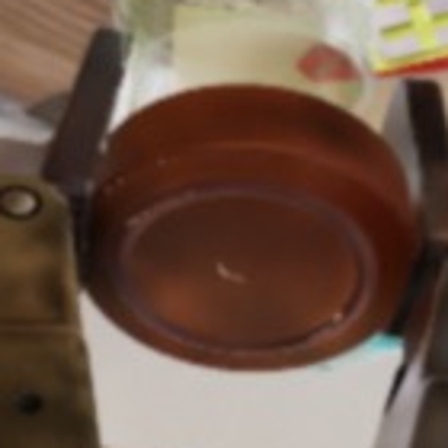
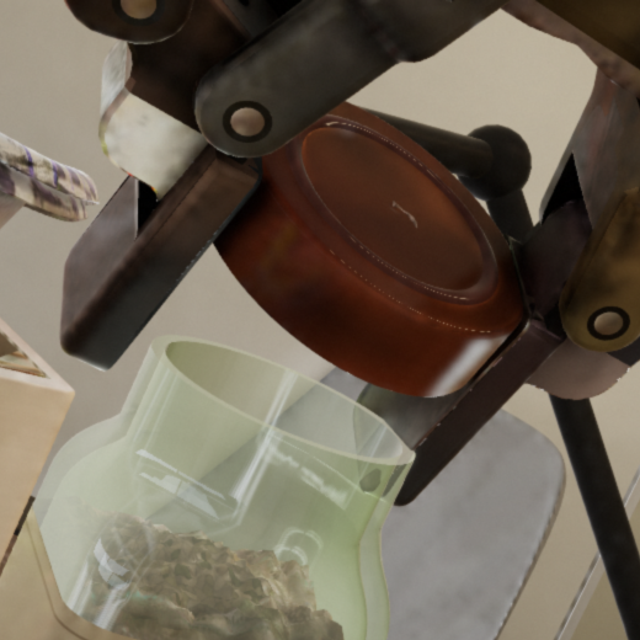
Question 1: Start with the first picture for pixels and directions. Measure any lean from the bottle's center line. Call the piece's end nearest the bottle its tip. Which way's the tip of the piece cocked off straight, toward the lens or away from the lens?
Away
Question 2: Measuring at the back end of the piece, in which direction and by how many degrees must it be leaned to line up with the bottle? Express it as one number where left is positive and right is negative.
-3°
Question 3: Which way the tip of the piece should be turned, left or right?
It should be turned to the left.
